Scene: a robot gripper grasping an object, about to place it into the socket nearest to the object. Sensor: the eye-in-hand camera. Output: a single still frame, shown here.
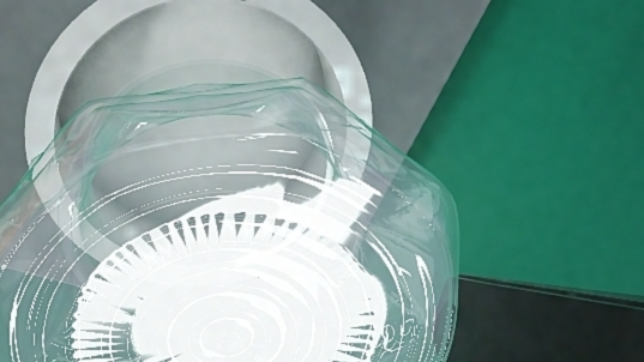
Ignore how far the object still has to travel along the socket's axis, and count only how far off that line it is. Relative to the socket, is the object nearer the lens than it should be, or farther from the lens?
Farther

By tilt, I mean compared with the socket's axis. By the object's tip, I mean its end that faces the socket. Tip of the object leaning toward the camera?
Yes

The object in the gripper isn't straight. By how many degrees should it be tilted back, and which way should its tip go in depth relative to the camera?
4°, tip away from the camera

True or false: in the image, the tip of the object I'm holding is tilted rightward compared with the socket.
True

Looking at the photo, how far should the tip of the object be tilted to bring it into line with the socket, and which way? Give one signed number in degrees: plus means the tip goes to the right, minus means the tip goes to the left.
-5°
